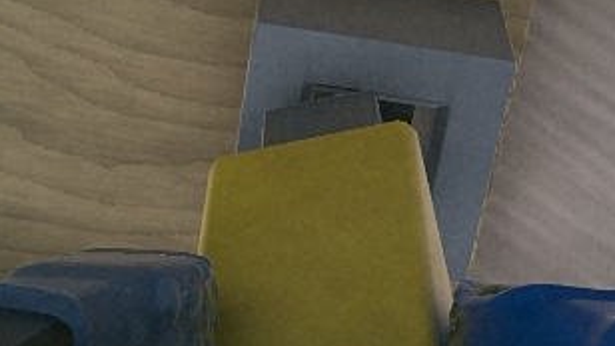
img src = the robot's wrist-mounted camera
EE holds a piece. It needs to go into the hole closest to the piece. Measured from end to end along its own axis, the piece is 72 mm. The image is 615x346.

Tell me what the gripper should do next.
Roll the piece 22° clockwise, as seen from its rear end. Move the piece 4 mm to the right and 3 mm away from the viewer. Then slide it straight in.

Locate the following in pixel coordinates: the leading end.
(331, 138)

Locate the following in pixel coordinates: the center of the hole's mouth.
(365, 159)

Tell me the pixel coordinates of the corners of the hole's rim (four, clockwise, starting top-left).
(307, 86), (446, 107), (420, 228), (286, 209)

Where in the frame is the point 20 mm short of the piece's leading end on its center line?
(331, 230)

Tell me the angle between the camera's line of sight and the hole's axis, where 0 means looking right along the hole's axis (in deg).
27

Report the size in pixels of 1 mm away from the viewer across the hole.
8.2

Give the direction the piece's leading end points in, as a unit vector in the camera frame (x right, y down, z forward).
[-0.03, -0.43, 0.90]

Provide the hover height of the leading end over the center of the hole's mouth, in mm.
1

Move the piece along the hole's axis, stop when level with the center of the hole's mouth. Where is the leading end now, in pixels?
(331, 135)
